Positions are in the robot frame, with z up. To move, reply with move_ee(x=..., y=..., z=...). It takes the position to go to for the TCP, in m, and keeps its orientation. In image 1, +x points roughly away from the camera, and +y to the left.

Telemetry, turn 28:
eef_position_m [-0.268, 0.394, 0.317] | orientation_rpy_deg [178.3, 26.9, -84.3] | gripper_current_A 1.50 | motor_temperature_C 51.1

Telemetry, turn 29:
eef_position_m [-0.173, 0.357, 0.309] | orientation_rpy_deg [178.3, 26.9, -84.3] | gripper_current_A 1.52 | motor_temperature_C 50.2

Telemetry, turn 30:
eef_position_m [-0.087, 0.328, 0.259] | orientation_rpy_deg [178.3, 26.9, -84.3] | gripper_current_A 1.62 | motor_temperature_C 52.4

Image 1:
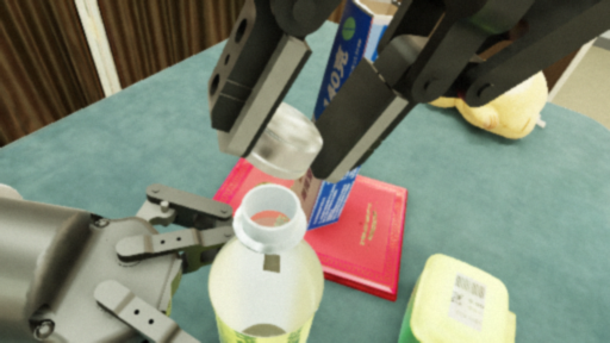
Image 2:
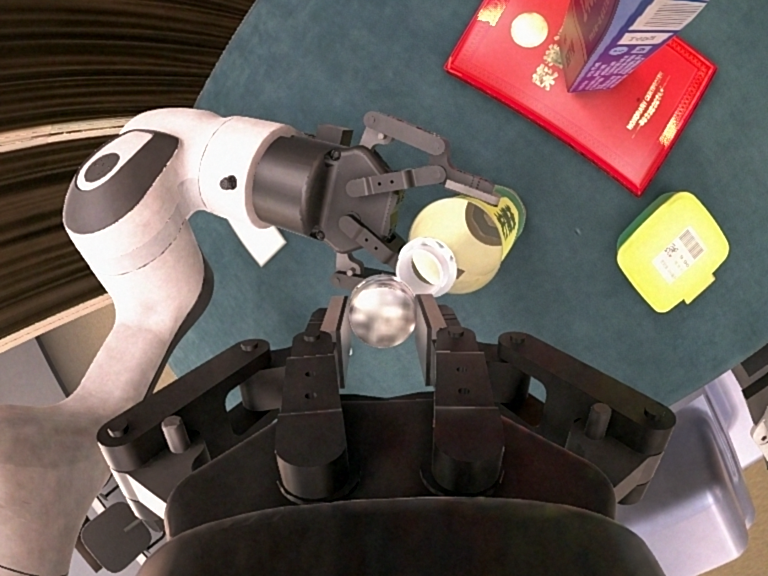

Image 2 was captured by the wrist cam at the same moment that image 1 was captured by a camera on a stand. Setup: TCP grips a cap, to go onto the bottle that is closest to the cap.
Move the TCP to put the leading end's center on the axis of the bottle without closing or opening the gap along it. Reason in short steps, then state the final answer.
Now at [-0.087, 0.328, 0.259]
Move by [0.004, -0.002, 0.000]
x: -0.087 + 0.004 = -0.083
y: 0.328 - 0.002 = 0.326
z: 0.259 + 0.000 = 0.259
So: move_ee(x=-0.083, y=0.326, z=0.259)
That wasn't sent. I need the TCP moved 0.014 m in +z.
move_ee(x=-0.087, y=0.328, z=0.273)
